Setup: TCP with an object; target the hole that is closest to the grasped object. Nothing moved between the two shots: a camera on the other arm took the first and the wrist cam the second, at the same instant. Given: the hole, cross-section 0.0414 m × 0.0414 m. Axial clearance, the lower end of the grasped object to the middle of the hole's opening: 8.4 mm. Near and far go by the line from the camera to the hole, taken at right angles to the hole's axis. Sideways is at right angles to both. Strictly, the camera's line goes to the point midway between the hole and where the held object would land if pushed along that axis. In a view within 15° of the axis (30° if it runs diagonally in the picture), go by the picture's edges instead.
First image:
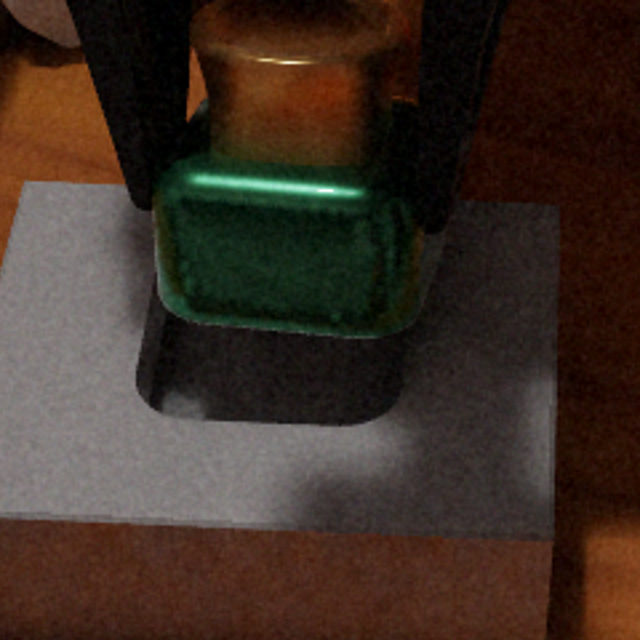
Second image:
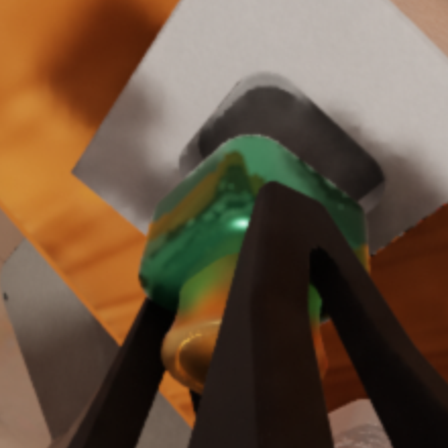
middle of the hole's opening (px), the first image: x=277, y=323
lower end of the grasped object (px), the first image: x=306, y=277
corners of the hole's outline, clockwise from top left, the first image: x=164, y=225, x=415, y=236, x=399, y=429, x=126, y=417
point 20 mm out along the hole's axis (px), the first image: x=268, y=231
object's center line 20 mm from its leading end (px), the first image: x=303, y=157
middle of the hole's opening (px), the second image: x=275, y=177
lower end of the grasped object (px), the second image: x=258, y=213
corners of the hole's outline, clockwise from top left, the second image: x=261, y=53, x=402, y=185, x=287, y=274, x=165, y=170
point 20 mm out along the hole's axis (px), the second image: x=246, y=224
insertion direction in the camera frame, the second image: [0.36, -0.60, 0.71]
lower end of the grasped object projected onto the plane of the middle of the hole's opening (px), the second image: x=269, y=194
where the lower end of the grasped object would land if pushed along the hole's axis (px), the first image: x=309, y=314
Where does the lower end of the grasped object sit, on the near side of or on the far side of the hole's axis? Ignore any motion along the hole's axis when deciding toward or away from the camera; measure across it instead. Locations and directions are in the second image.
far side
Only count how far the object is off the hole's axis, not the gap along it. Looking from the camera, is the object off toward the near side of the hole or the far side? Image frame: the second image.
Far side
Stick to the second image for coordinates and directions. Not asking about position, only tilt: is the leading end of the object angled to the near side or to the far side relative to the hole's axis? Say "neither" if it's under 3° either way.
near side
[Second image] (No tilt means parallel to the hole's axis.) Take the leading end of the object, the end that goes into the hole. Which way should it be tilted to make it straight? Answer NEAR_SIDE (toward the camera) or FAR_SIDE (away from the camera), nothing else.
FAR_SIDE
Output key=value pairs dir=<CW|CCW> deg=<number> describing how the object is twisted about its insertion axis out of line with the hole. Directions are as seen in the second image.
dir=CW deg=6
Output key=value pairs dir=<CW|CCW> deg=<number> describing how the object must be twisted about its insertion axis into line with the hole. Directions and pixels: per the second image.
dir=CCW deg=6
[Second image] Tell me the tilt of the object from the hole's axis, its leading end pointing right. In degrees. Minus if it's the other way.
-18
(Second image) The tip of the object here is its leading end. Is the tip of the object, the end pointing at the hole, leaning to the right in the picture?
No
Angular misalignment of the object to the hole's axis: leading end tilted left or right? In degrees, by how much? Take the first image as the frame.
left, 3°
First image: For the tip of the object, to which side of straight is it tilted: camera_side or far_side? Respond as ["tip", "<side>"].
["tip", "camera_side"]
